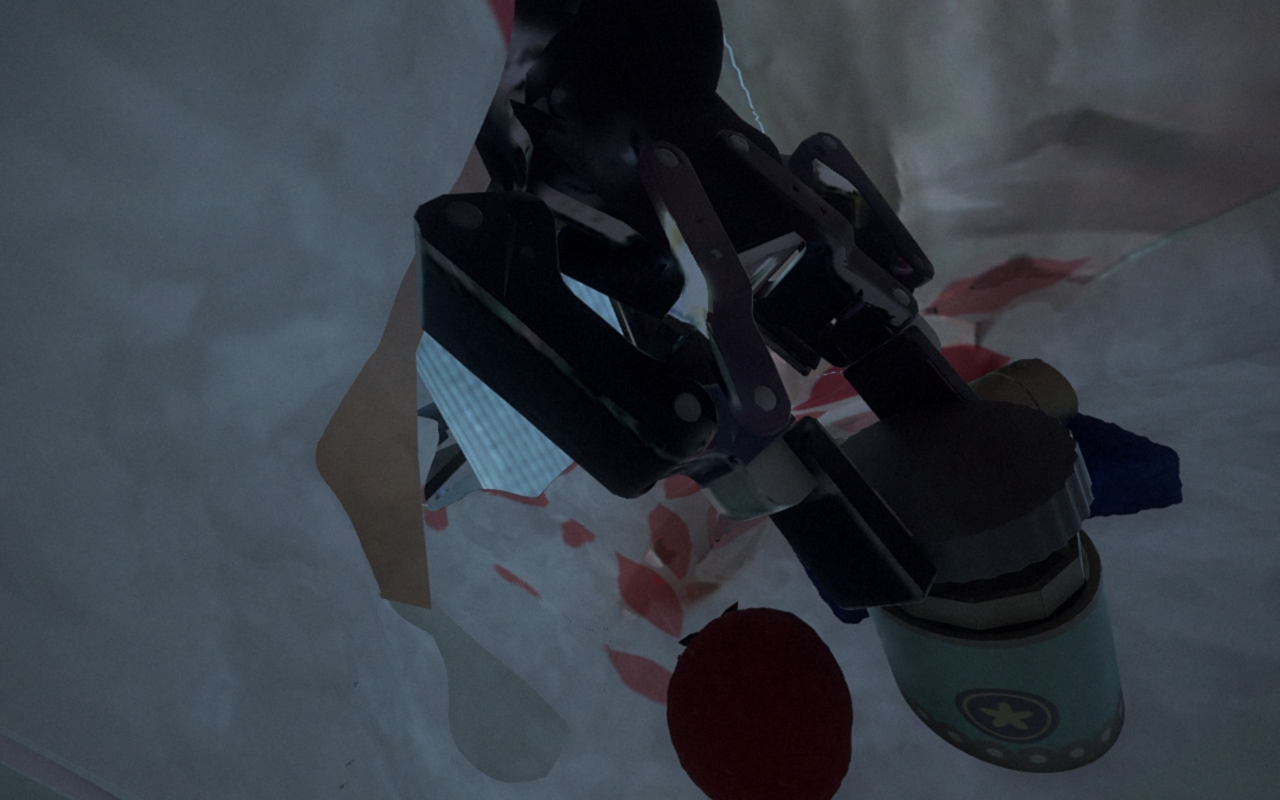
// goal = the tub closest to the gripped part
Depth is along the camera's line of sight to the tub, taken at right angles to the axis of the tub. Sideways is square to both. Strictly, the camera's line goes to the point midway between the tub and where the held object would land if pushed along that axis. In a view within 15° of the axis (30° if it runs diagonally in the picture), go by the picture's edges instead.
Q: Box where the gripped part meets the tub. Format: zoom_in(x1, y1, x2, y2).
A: zoom_in(680, 210, 1170, 700)
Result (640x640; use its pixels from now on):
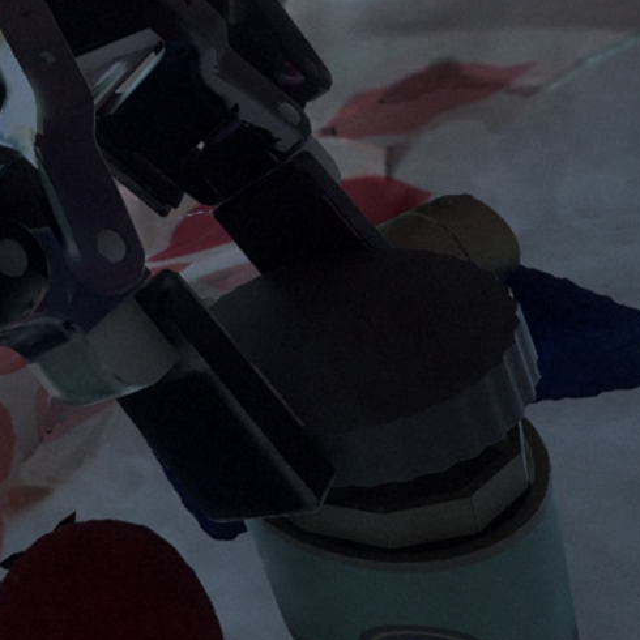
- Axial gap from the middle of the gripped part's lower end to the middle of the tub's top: 7.7 mm
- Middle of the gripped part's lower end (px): (339, 374)
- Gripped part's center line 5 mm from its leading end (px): (328, 351)
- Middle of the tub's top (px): (352, 410)
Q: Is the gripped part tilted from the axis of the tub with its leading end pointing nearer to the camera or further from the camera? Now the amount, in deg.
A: Nearer, 1°
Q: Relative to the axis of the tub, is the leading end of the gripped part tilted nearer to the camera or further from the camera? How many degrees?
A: Nearer, 1°
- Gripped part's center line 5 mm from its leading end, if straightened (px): (332, 351)
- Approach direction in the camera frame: [0.43, 0.85, 0.30]
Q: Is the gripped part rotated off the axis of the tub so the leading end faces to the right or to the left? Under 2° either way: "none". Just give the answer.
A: Right
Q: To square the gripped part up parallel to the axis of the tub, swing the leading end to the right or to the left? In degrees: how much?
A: Left, 6°
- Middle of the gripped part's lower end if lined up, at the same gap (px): (342, 375)
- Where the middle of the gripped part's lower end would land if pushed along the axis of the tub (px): (349, 408)
